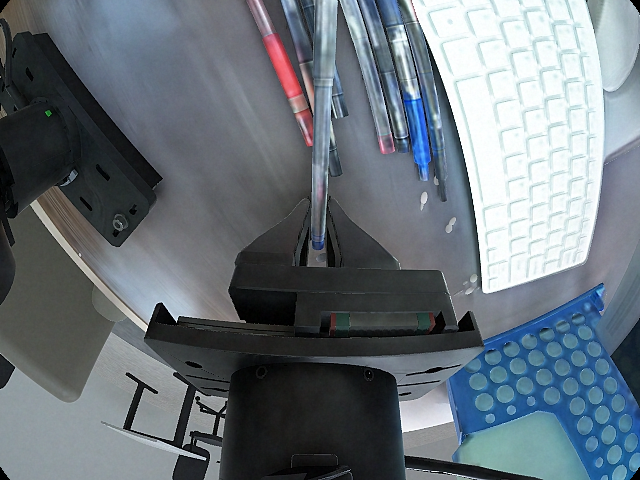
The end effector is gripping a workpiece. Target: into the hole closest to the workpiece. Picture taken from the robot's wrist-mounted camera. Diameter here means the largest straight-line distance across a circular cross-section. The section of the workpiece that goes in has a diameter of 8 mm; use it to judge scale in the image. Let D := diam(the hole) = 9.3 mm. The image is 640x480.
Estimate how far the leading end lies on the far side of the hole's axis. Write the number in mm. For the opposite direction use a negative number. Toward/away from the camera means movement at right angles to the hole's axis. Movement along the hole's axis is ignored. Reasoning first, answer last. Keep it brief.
Leading end at (317, 247), hole at (323, 257)
Gap along the axis ≈ 11.4 mm
Pushed straight in, it lands at (322, 260)
Its miss has a component of 2.4 px to the near side
Scale that way ≈ 0.95 px/mm
Offset = 2.4 / 0.95 = 2.5 mm
=> -2.5
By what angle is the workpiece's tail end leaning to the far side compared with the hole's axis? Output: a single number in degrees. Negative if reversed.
-5
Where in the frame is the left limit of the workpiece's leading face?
(311, 247)
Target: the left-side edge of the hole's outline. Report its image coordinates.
(316, 259)
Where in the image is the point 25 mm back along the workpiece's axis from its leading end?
(318, 213)
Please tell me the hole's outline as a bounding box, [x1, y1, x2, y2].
[316, 252, 329, 262]
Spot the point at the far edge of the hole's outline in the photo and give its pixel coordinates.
(321, 253)
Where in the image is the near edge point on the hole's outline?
(324, 261)
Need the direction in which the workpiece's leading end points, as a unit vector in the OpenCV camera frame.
[-0.03, 0.79, 0.61]
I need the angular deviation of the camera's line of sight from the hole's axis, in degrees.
52
